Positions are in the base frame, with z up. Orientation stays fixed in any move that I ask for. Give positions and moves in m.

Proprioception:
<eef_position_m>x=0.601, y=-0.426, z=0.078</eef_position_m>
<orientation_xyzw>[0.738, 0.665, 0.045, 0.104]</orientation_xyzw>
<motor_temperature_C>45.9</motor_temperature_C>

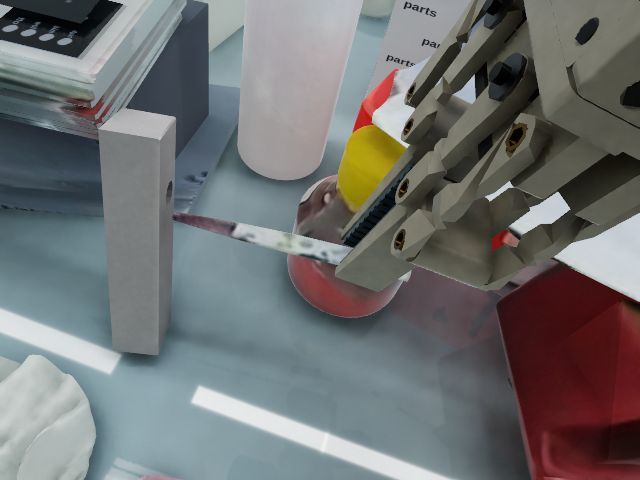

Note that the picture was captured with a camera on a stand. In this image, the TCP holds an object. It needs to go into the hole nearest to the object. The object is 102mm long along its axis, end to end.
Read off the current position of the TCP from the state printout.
x=0.601, y=-0.426, z=0.078
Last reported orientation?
[0.738, 0.665, 0.045, 0.104]
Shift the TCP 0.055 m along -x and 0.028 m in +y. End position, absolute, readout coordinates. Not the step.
x=0.546, y=-0.398, z=0.078
